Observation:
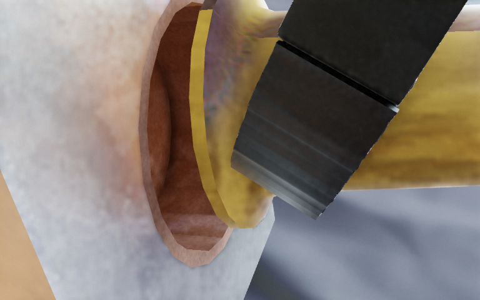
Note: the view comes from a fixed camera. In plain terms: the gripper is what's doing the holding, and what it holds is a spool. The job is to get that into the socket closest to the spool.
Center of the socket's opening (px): (208,128)
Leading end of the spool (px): (241,105)
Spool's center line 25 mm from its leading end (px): (314,102)
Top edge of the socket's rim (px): (206,3)
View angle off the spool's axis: 71 degrees
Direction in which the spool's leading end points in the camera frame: [-0.94, 0.01, 0.34]
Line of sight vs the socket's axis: 67 degrees
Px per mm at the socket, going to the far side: 1.1
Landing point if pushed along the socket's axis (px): (211,105)
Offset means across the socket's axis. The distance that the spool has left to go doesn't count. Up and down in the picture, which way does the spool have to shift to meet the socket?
Down
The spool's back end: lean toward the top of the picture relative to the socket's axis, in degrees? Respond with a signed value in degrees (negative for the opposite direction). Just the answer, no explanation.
1
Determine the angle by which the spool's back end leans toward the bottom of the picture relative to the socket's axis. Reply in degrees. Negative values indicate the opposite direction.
-1
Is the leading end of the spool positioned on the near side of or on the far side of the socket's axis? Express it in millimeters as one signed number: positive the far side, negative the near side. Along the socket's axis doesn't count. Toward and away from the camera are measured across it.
3
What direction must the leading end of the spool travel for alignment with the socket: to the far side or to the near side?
Near side
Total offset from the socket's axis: 9 mm
